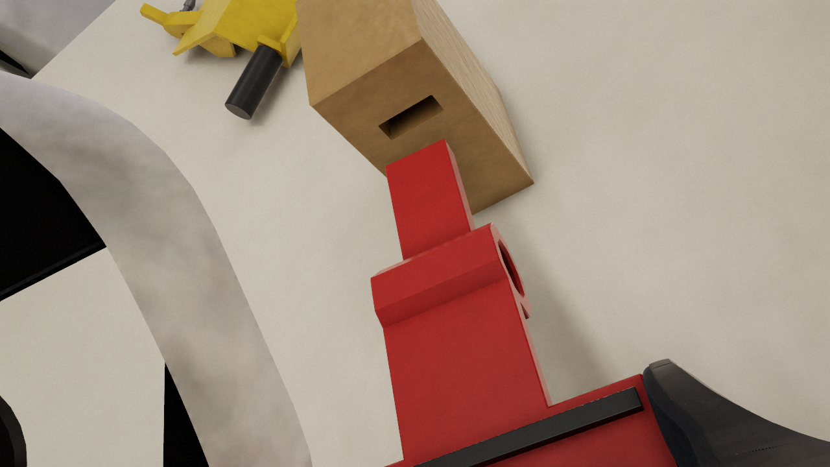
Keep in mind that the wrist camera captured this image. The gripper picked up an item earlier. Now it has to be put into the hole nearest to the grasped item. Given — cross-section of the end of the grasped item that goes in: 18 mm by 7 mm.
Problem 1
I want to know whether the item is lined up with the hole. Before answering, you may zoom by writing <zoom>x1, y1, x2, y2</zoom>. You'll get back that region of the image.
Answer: <zoom>150, 20, 590, 460</zoom>
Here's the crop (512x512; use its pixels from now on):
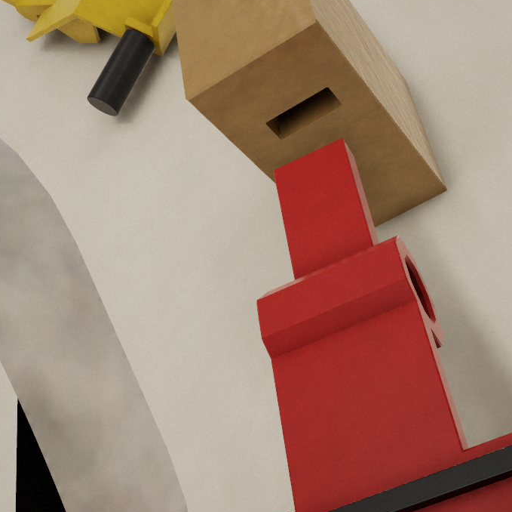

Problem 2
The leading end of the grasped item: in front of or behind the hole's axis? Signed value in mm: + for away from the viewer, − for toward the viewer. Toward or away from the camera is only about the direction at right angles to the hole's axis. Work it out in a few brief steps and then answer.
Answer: Leading end at [313, 162], hole at [303, 114]
Gap along the axis ≈ 23.5 mm
Pushed straight in, it lands at [296, 95]
Its miss has a component of 20.2 px toward the viewer
Scale that way ≈ 2.9 px/mm
Offset = 20.2 / 2.9 = 7.0 mm
Answer: -7.0

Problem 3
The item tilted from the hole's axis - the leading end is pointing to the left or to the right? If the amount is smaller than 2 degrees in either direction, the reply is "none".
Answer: none

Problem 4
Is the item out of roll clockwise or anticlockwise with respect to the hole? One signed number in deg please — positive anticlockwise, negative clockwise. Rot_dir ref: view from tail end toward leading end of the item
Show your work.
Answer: Across its leading end, its midline runs from [279, 178] to [348, 146]
Matched to the hole, that would run from [281, 181] to [346, 144]
So it's rolled about 6° clockwise
Answer: -6

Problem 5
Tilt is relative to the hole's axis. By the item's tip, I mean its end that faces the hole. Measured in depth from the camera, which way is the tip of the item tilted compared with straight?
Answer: Away from the camera

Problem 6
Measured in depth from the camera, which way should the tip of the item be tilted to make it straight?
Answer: Toward the camera

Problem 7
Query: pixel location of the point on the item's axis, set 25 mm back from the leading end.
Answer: [332, 241]

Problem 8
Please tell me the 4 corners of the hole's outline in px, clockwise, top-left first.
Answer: [265, 123], [327, 86], [342, 104], [281, 140]

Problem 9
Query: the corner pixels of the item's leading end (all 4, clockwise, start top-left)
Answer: [272, 169], [342, 136], [354, 156], [286, 187]

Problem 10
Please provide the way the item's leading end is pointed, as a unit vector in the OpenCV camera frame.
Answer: [-0.16, -0.74, 0.65]

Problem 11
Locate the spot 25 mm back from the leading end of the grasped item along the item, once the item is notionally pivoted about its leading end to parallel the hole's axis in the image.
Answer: [334, 246]

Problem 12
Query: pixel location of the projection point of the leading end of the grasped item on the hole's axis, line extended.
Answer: [321, 181]
